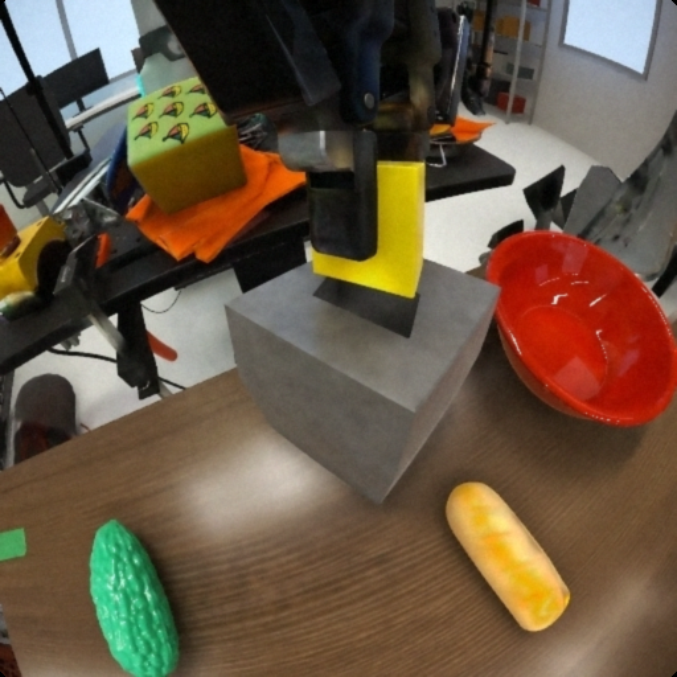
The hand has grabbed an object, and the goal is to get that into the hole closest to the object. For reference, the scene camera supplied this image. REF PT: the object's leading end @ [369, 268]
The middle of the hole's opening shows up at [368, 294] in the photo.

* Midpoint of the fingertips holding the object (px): [369, 240]
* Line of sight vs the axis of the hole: 60.0°
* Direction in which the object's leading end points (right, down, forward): [0.06, 0.83, 0.55]
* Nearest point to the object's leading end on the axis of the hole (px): [370, 269]
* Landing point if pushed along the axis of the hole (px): [367, 294]
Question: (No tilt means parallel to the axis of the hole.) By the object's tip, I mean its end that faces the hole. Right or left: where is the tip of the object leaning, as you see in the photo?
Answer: right
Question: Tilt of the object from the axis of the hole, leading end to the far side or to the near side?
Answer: Near side
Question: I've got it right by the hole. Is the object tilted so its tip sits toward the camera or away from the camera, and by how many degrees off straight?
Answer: Tip toward the camera, 4.0°
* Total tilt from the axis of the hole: 6.9°
